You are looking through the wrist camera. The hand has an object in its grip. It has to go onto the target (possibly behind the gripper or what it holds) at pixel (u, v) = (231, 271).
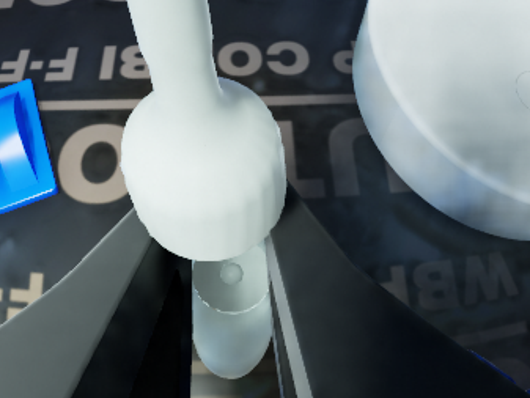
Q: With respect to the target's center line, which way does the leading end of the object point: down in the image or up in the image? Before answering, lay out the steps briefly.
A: Leading end at (210, 191)
20 mm back along its center line: (186, 86)
If it were straight, that would be at (199, 101)
The difference has a component of 15.1 px up in the image
At about 9.74 px/mm, that's 15.1 / 9.74 = 1.6 mm
Its tail end leans asin(1.6 / 20) = 5° that way, so its leading end points down in the image
So: Down
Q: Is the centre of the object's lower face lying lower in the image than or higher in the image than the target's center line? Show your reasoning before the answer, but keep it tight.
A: Leading end at (210, 191), target at (231, 271)
Gap along the axis ≈ 26.2 mm
Pushed straight on, it lands at (218, 249)
Its miss has a component of 22.1 px up in the image
Scale that way ≈ 5.67 px/mm
Offset = 22.1 / 5.67 = 3.9 mm
So: Higher
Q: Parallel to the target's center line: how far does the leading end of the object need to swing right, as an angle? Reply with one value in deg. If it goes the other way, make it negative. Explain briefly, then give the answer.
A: Leading end at (210, 191)
20 mm back along its center line: (186, 86)
If it were straight, that would be at (199, 101)
The difference has a component of 14.9 px left
At about 11.56 px/mm, that's 14.9 / 11.56 = 1.3 mm
Its tail end leans asin(1.3 / 20) = 4° that way, so its leading end points right
So: -4
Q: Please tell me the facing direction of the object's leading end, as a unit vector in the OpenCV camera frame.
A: [0.02, 0.63, 0.78]
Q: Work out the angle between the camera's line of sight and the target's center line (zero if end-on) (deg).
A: 13°
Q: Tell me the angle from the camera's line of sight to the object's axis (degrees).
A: 28°
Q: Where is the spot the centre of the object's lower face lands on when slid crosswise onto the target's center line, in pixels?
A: (228, 222)
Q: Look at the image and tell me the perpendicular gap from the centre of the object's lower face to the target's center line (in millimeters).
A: 4.5 mm
